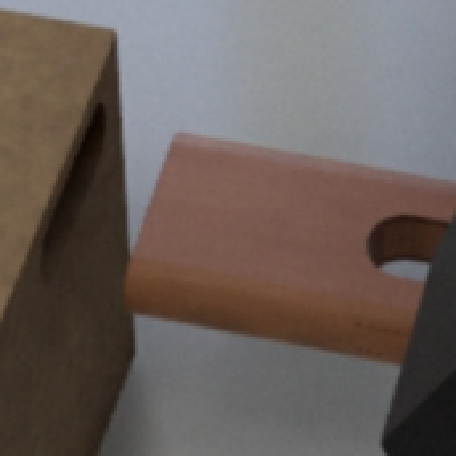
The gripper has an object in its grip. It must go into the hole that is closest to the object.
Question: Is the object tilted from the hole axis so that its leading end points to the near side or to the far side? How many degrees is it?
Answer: 0.7 degrees to the near side
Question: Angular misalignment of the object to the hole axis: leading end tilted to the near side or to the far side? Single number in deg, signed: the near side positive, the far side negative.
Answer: 0.7
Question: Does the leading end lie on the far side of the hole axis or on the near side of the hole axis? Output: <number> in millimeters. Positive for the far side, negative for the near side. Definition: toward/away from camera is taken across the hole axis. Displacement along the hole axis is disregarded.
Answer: 6
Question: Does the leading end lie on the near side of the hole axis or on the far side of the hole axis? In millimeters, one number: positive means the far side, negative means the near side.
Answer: 6
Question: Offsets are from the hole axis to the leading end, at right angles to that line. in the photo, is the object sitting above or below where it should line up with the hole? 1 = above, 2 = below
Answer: 2
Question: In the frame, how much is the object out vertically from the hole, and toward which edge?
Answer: 2 mm, toward the bottom edge
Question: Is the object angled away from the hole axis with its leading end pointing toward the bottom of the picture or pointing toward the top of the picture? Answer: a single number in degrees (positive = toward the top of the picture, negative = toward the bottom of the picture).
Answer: -0.1
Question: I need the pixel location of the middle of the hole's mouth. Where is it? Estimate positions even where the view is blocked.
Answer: (73, 194)
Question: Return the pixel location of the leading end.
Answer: (152, 221)
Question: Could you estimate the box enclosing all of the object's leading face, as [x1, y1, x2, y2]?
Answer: [123, 131, 180, 312]
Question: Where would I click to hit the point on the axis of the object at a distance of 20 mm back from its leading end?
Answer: (298, 248)
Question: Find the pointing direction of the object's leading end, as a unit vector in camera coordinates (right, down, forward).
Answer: [-0.95, -0.18, 0.25]
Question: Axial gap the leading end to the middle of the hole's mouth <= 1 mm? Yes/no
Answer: No
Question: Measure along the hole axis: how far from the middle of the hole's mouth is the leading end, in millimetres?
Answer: 10 mm
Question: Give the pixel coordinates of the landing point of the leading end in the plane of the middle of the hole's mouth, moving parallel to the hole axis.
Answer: (81, 207)
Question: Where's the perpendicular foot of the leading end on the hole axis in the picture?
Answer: (145, 207)
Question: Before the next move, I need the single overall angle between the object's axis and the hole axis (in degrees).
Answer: 0.7
